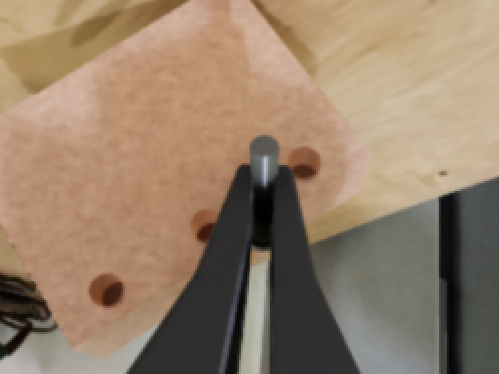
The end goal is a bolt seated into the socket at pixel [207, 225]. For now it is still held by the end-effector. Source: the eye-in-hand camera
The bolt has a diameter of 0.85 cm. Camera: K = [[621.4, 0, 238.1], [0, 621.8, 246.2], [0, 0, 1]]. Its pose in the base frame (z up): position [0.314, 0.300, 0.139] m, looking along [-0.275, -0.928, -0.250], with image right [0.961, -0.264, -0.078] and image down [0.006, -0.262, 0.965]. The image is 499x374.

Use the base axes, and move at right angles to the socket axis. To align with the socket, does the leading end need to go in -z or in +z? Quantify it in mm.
-z, 9.8 mm
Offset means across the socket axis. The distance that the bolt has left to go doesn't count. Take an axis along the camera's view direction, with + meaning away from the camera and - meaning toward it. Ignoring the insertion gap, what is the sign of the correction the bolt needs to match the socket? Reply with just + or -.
+
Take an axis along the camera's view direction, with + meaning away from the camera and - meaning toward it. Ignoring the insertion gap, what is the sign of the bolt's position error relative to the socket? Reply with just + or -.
-
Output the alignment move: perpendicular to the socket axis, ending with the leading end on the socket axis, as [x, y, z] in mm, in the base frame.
[-17.9, 3.6, -9.8]
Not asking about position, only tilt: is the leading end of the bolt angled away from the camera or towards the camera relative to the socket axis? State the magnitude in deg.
Towards, 10 degrees
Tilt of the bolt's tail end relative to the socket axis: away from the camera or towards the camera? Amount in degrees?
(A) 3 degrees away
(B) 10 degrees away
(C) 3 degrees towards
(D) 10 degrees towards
B
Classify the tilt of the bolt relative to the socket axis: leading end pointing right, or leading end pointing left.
Left
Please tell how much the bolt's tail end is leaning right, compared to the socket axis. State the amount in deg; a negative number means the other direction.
5
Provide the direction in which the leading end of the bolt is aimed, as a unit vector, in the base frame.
[-0.22, -0.96, 0.19]
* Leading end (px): [263, 239]
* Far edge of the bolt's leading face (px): [259, 225]
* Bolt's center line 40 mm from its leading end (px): [264, 149]
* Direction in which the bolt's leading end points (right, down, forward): [0.03, 0.44, 0.90]
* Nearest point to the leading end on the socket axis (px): [196, 199]
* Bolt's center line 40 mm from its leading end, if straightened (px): [257, 184]
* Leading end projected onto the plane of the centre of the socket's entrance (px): [265, 261]
